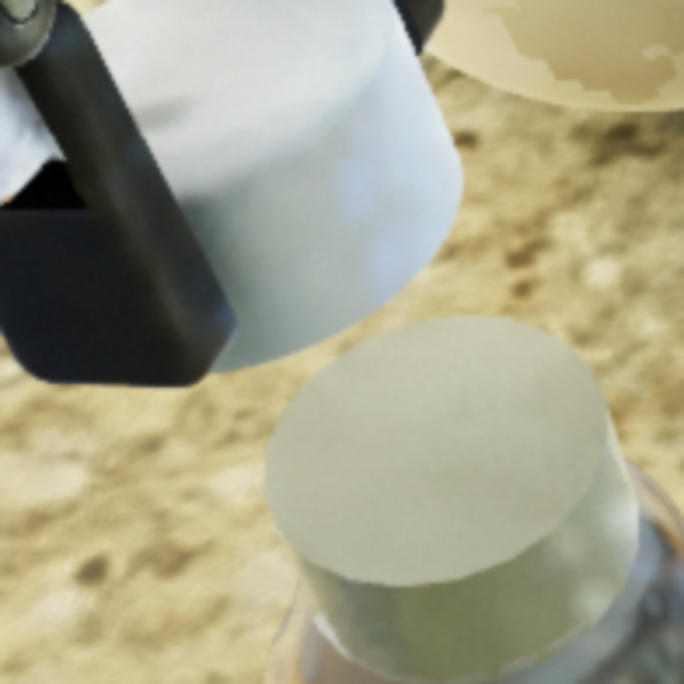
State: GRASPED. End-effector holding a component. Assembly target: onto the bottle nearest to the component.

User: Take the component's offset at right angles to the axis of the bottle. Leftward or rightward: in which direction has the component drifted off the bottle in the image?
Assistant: Leftward
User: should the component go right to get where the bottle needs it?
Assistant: yes
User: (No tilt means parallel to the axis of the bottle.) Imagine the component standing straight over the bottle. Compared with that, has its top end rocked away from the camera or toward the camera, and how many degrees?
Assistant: Away from the camera, 9 degrees.
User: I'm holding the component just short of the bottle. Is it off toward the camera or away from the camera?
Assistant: It's off away from the camera.
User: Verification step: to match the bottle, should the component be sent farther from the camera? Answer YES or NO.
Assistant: NO
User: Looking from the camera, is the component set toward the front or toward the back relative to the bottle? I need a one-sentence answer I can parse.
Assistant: It is set toward the back.
